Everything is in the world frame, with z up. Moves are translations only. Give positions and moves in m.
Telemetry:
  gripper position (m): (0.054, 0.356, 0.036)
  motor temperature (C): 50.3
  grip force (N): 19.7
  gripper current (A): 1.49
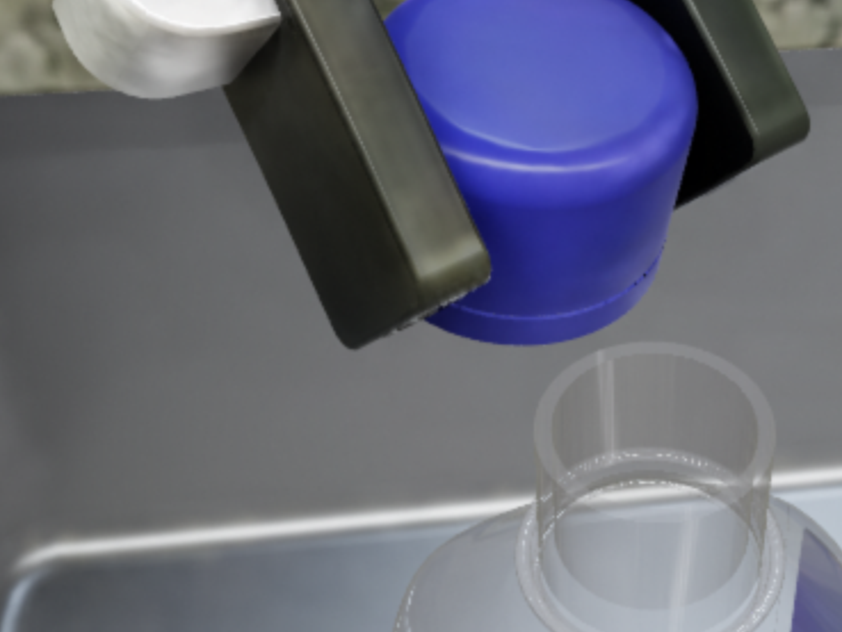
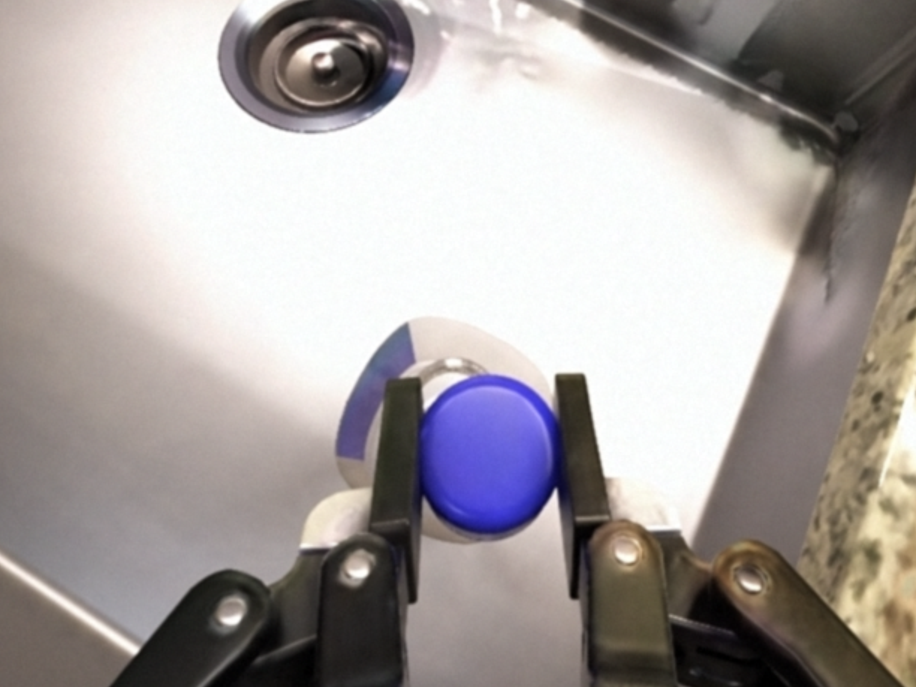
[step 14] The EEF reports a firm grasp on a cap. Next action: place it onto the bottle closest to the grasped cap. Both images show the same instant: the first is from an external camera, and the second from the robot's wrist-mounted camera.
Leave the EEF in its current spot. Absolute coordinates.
(0.054, 0.356, 0.036)
